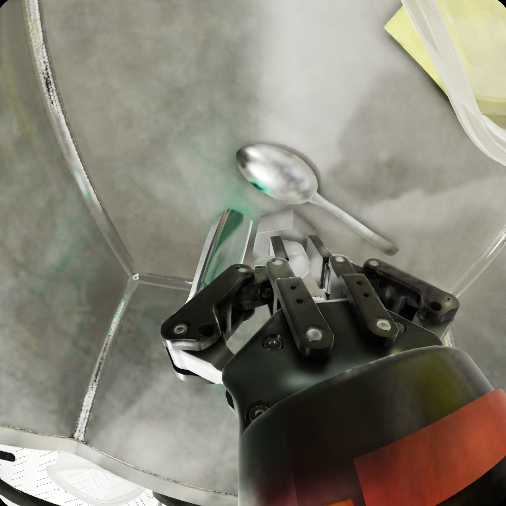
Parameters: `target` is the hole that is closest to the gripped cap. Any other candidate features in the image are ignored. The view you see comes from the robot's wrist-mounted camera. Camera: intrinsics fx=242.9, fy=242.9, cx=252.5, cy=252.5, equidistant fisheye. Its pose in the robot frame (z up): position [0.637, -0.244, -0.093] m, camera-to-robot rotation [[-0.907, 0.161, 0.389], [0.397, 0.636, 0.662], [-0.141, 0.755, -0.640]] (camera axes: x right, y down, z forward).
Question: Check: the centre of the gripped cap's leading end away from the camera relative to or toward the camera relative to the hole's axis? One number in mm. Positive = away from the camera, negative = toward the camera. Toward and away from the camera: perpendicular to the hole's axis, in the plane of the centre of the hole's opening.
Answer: -1.4
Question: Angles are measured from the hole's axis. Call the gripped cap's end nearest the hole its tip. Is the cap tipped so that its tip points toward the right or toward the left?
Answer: Its tip points toward the left.
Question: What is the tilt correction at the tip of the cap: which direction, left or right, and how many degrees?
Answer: Right, 14.0°
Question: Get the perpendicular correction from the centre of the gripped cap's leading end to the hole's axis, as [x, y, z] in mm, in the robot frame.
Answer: [5.0, -0.3, 0.0]
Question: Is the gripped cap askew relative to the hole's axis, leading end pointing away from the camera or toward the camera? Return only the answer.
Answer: Away
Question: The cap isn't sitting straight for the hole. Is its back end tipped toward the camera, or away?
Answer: Toward
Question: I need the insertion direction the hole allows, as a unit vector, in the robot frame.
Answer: [0.00, 0.00, -1.00]
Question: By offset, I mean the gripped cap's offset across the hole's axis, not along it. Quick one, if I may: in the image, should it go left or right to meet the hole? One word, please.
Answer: left
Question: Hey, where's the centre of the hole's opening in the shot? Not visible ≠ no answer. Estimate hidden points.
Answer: [283, 251]
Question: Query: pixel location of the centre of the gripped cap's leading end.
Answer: [289, 254]
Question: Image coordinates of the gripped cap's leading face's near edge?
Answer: [289, 241]
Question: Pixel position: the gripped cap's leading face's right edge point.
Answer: [304, 253]
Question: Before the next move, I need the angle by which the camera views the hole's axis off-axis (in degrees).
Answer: 48.8°
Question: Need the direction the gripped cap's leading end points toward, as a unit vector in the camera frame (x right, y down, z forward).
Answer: [-0.09, -0.53, 0.85]
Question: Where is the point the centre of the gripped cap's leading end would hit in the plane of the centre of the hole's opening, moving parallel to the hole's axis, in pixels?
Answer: [289, 250]
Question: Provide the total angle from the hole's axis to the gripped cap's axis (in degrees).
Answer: 22.3°
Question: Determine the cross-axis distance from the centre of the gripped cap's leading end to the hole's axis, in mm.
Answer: 5.0 mm
